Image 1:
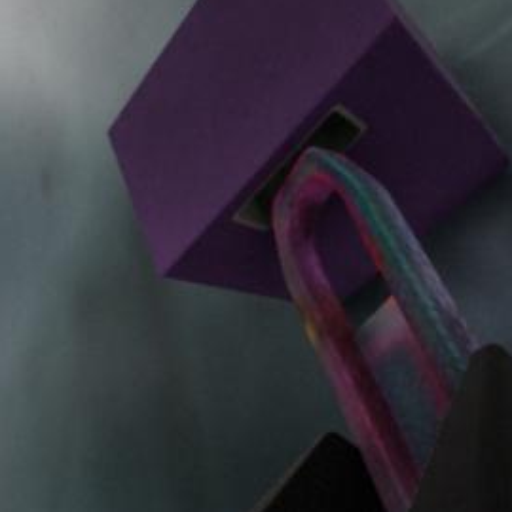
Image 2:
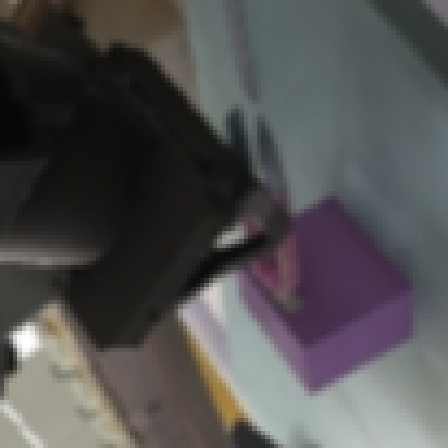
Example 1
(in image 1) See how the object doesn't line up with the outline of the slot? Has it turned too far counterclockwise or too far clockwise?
counterclockwise

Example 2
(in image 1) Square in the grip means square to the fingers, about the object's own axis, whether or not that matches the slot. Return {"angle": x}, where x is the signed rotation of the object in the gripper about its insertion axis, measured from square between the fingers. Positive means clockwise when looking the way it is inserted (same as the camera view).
{"angle": -11}

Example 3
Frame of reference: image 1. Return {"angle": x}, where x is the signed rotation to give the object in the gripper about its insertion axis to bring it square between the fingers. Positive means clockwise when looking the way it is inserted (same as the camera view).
{"angle": 11}
